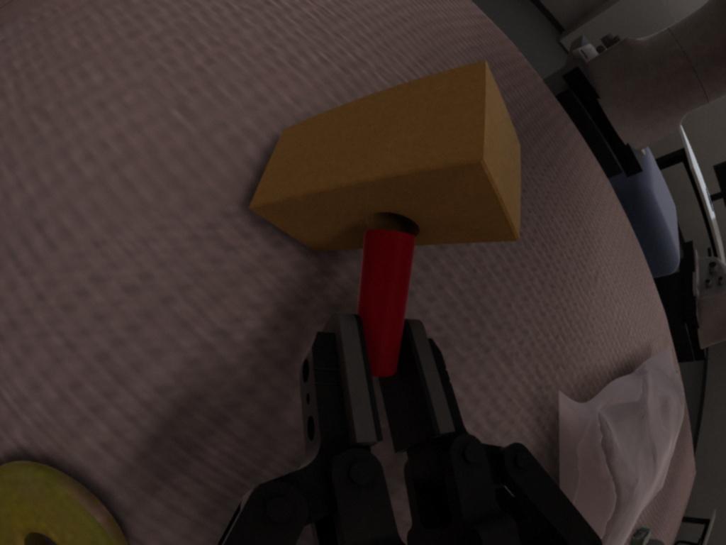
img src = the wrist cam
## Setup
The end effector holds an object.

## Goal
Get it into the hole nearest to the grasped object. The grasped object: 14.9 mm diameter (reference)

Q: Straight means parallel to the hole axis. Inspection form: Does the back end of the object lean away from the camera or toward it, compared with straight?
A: The back end leans 15° away from the camera.

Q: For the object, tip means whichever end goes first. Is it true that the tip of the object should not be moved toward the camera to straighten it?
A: Yes

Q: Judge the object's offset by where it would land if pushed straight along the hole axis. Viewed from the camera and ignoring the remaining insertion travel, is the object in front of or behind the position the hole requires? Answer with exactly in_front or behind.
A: in_front

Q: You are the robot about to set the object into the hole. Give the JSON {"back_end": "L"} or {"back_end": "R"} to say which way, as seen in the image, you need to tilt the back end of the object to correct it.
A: {"back_end": "L"}

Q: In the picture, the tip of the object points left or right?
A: left
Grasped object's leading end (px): (390, 234)
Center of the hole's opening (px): (392, 226)
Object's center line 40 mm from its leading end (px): (373, 370)
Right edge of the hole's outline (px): (419, 232)
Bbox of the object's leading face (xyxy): [364, 229, 415, 239]
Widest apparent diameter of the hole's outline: 55 px
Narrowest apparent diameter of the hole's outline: 25 px
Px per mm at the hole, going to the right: 3.3
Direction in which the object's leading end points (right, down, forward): [0.12, -0.99, 0.05]
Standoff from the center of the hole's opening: 4.0 mm
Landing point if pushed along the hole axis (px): (392, 222)
